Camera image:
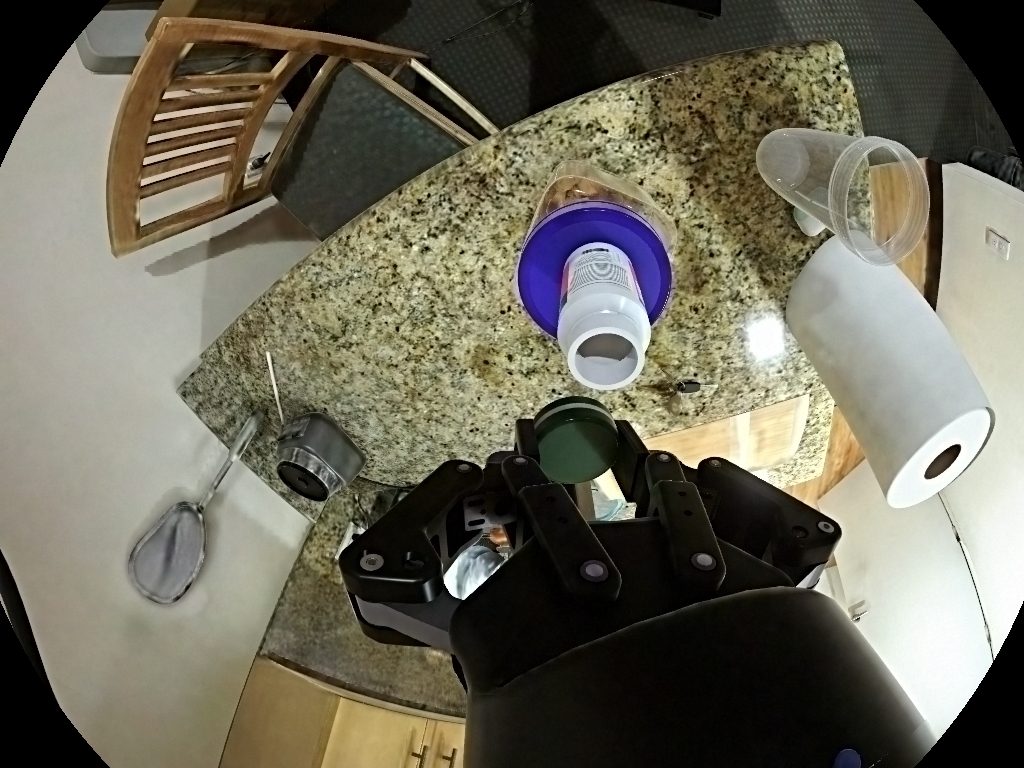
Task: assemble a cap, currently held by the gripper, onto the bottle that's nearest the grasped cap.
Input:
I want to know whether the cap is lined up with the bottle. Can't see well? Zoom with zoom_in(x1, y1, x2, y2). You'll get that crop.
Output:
zoom_in(440, 250, 700, 510)
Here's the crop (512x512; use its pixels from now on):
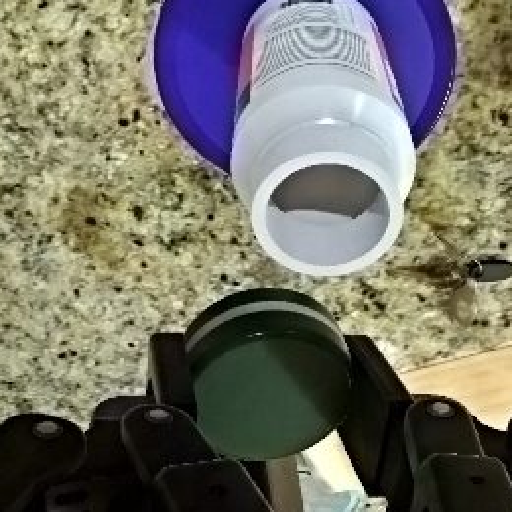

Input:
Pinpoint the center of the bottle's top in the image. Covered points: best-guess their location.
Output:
[327, 217]

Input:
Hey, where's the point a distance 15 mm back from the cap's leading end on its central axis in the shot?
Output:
[269, 402]

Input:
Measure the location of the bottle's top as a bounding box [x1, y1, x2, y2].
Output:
[250, 151, 403, 276]

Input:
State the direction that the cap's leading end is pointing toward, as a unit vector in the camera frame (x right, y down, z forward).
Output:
[0.00, -0.53, 0.85]

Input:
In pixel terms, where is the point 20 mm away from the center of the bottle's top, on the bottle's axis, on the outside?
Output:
[331, 270]

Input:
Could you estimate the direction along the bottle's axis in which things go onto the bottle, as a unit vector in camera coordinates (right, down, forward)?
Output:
[0.15, -0.64, 0.75]

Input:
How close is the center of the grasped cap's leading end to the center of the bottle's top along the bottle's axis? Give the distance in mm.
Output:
33 mm

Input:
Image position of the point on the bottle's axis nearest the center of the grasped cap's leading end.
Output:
[333, 308]

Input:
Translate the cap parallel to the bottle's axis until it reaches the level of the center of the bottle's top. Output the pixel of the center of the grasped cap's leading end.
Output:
[265, 265]

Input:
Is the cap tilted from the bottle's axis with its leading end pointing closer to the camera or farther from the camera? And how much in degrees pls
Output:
farther, 7 degrees

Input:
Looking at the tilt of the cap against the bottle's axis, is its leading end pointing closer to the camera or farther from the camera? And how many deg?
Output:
farther, 7 degrees

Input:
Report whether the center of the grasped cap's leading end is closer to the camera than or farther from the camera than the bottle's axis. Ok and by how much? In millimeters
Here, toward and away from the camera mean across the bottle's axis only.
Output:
farther, 15 mm

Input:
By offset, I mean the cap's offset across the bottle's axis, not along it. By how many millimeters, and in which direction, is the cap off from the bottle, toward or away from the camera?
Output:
15 mm away from the camera

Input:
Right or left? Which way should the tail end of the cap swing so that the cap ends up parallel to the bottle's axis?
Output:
left

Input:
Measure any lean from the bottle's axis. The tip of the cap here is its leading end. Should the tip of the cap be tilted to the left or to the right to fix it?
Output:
The tip should be tilted to the right.

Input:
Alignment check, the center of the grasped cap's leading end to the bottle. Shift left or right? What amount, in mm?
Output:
right, 16 mm

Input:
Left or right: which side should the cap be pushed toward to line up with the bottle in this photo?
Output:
right

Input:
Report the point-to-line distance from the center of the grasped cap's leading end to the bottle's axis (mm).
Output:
22 mm
